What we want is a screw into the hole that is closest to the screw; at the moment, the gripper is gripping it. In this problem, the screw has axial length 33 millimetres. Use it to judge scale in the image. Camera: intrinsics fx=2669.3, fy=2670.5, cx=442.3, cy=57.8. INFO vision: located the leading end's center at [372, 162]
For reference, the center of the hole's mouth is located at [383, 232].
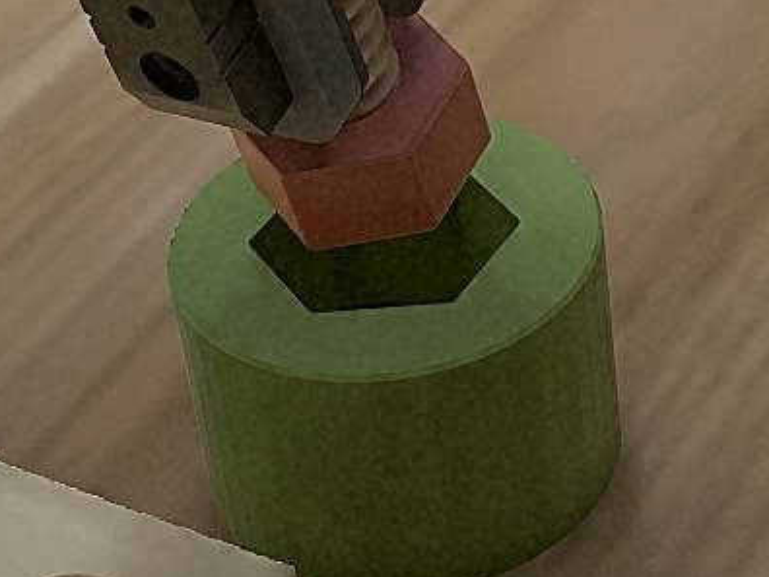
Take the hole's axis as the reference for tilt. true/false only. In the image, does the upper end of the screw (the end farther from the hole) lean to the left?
true
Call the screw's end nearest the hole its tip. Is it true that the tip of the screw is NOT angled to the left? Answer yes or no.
yes
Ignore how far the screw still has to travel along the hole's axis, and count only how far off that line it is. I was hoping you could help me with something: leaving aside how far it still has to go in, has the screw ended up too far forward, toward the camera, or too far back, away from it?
back
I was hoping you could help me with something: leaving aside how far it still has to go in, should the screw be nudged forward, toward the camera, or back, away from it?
forward
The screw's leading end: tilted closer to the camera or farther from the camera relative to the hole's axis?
farther
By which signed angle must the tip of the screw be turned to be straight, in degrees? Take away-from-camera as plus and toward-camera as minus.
-10°
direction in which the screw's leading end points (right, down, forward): [0.22, 0.69, 0.69]
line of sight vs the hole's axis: 53 degrees
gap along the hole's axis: 6 mm
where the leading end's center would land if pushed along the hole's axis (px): [379, 209]
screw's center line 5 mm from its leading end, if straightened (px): [366, 124]
